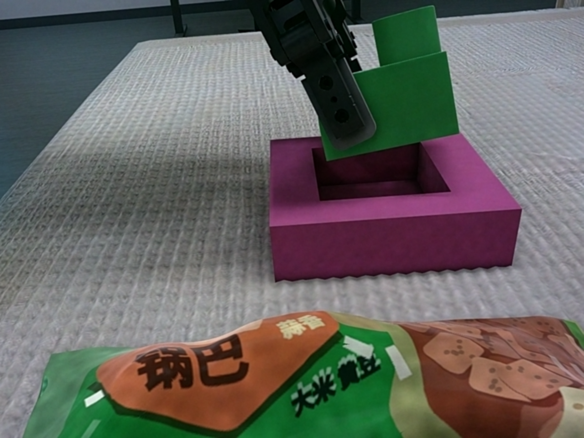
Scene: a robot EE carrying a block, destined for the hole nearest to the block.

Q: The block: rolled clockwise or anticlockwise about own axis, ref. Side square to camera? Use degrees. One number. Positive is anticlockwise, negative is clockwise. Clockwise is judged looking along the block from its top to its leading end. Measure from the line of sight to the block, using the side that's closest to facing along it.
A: -3
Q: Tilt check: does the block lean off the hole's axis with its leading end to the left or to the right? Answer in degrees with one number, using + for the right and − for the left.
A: 12
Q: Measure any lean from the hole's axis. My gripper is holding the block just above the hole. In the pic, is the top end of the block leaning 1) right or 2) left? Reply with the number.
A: 2
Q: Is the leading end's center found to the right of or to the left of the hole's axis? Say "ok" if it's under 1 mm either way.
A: Right
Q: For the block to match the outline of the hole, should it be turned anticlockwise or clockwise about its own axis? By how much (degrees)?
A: 11 deg anticlockwise
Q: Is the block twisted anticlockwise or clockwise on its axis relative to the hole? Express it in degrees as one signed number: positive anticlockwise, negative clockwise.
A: -11
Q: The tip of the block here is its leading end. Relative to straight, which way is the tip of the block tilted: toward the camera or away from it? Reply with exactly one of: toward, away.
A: toward
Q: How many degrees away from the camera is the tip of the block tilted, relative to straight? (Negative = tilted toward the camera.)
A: -15°
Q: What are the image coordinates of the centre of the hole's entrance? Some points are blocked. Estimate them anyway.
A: (374, 167)
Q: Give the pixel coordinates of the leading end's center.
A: (392, 138)
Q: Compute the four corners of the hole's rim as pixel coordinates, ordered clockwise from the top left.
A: (311, 148), (420, 140), (451, 191), (319, 201)
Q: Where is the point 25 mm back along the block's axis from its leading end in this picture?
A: (383, 90)
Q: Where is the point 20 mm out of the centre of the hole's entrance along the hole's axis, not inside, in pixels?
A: (375, 133)
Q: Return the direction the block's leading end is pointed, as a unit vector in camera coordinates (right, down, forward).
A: [0.23, 0.94, 0.24]
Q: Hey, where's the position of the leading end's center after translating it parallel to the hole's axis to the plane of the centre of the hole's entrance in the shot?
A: (391, 167)
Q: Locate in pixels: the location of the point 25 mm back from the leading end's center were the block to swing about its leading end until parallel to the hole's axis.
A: (394, 92)
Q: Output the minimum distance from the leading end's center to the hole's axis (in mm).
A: 8.9
